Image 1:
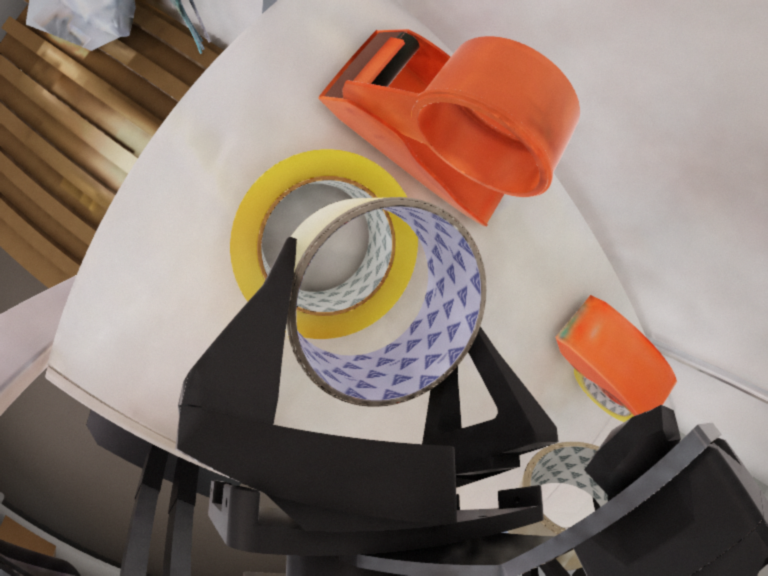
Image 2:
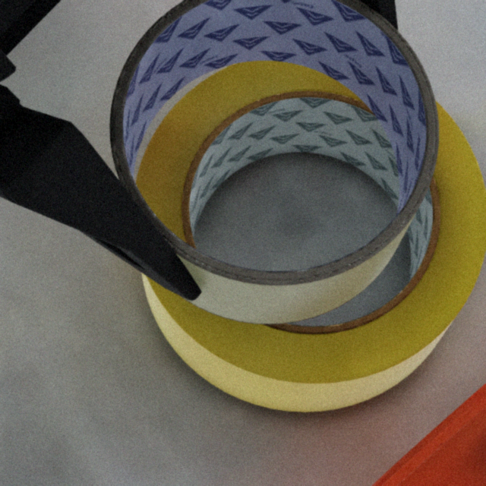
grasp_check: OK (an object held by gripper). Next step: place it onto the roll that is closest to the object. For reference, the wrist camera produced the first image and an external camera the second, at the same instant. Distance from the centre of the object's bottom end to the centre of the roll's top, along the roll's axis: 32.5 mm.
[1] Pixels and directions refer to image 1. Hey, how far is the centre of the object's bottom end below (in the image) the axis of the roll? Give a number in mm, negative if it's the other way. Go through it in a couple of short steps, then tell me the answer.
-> Leading end at (360, 283), roll at (329, 248)
Gap along the axis ≈ 32.5 mm
Pushed straight on, it lands at (344, 270)
Its miss has a component of 23.2 px down in the image
Scale that way ≈ 1.72 px/mm
Offset = 23.2 / 1.72 = 13.5 mm
Answer: 13.5
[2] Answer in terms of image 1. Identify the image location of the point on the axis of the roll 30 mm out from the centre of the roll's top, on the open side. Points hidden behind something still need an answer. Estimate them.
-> (341, 257)
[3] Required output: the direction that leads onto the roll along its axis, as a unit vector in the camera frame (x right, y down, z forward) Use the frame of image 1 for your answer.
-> [-0.35, -0.25, 0.90]
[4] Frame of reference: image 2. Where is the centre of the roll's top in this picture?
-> (311, 207)
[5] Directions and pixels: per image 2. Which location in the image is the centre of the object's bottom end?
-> (266, 183)
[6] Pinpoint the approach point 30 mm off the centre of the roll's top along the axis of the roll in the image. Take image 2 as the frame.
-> (318, 171)
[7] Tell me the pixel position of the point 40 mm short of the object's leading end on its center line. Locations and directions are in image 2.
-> (274, 132)
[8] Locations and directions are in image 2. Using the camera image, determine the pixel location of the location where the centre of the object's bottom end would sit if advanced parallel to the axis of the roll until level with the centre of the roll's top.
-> (262, 221)
